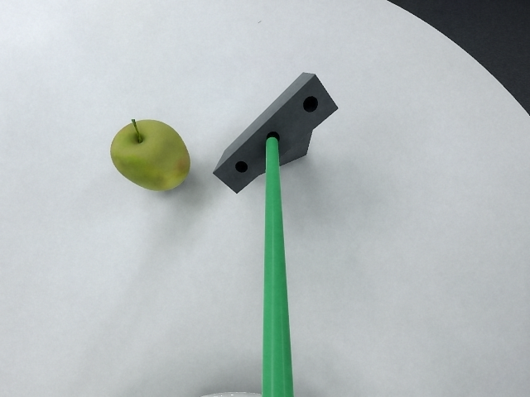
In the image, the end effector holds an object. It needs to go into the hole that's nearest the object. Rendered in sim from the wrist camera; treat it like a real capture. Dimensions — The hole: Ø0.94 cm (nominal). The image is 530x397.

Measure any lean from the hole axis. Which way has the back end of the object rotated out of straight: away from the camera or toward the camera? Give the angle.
Away from the camera, 12°
